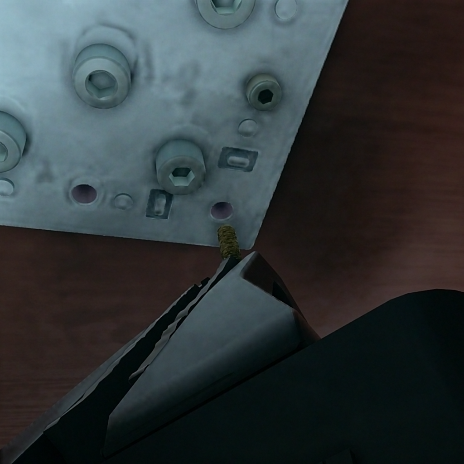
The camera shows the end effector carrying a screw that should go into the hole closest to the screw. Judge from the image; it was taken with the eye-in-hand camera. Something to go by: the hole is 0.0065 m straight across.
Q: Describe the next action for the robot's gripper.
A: Move the screw 4.0 mm away from the camera. Then slide it straight in.
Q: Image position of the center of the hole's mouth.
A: [221, 211]
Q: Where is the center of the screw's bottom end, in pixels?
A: [225, 229]
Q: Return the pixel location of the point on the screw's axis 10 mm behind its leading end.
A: [231, 253]
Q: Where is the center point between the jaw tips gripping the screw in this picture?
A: [238, 285]
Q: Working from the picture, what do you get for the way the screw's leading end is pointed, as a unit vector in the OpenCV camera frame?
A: [-0.15, -0.63, 0.76]
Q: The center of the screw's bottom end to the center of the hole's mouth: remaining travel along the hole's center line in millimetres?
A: 12.7 mm
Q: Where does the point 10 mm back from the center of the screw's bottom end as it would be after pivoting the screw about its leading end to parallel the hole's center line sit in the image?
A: [231, 254]
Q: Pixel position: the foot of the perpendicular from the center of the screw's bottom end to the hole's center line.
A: [228, 239]
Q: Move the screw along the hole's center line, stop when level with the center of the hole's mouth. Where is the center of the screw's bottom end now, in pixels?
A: [219, 201]
